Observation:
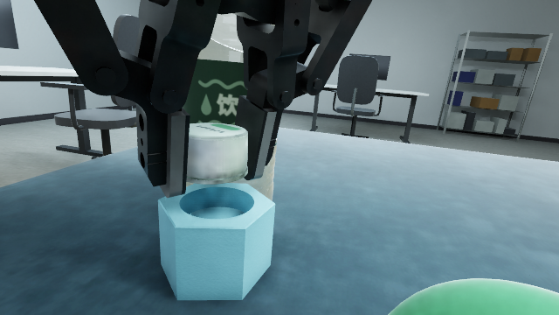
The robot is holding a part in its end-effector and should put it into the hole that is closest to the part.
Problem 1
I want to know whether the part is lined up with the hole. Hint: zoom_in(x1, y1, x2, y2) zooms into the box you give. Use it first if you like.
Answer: zoom_in(130, 60, 310, 240)
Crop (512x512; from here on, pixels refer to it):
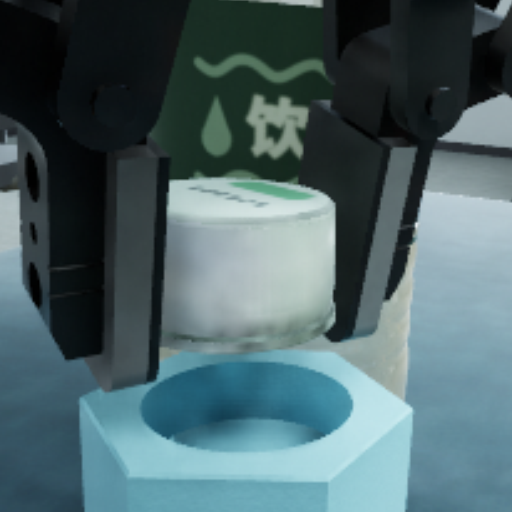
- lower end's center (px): x=232, y=316
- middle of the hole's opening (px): x=249, y=401
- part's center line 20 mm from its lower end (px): x=232, y=196
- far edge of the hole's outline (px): x=249, y=361
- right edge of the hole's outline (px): x=352, y=399
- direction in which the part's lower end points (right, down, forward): [-0.07, 0.96, 0.28]
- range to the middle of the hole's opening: 14.4 cm
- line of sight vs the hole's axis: 65 degrees
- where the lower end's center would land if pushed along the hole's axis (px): x=231, y=403
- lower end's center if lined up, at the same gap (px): x=251, y=315
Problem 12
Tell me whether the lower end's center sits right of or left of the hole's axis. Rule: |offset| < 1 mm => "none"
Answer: left
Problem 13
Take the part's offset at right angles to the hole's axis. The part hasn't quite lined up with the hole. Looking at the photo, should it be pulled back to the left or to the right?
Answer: It should be pulled back to the right.
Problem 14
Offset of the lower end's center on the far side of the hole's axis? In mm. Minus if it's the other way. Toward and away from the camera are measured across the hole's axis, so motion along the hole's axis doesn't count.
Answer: 0
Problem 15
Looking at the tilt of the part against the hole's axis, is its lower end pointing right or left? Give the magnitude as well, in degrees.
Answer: 0 degrees
